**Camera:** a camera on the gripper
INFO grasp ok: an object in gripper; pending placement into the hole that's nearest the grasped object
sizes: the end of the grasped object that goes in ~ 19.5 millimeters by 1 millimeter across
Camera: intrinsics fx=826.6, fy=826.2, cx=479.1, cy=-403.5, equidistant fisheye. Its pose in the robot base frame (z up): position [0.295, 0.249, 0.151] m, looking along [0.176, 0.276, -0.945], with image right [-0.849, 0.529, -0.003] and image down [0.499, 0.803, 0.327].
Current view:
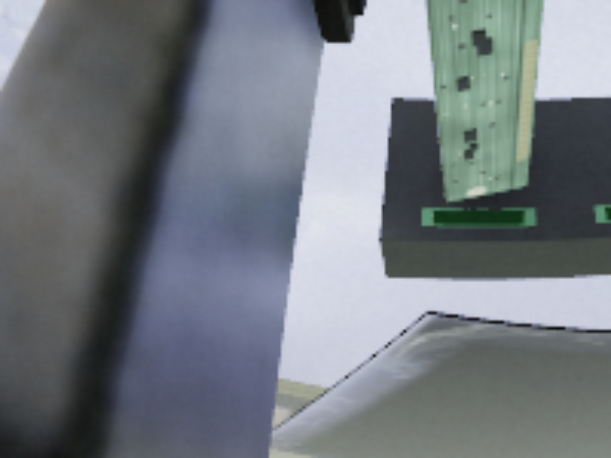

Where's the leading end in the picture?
[486, 192]
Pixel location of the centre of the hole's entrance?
[478, 218]
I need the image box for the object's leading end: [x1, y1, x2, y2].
[445, 182, 526, 202]
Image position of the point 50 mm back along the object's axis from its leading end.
[486, 99]
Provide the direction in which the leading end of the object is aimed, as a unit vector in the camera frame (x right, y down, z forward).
[0.01, 0.89, 0.45]
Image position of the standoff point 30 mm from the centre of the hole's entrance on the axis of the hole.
[480, 159]
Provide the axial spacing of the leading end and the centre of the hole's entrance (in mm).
13.2 mm
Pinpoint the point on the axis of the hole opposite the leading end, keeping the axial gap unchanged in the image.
[479, 194]
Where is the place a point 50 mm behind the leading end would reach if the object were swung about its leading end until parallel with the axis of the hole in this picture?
[490, 73]
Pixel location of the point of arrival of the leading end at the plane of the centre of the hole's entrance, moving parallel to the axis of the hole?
[485, 216]
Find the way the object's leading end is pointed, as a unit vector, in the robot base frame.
[0.52, 0.84, -0.13]
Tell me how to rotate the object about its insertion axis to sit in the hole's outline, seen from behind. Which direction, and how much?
Clockwise, 13 degrees
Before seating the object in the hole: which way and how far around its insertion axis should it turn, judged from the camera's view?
clockwise 13°
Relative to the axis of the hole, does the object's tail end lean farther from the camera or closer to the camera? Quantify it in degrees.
Closer, 7°
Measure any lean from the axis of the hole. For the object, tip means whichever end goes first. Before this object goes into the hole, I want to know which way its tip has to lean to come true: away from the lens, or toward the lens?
Toward the lens
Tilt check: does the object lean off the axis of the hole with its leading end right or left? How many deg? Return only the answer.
Right, 1°
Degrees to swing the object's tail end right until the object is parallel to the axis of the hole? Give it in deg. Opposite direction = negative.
1
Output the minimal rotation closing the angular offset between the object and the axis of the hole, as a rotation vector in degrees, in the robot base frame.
[6, -4, -1]
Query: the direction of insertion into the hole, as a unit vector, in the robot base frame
[0.54, 0.84, 0.00]
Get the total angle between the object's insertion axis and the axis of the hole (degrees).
8°
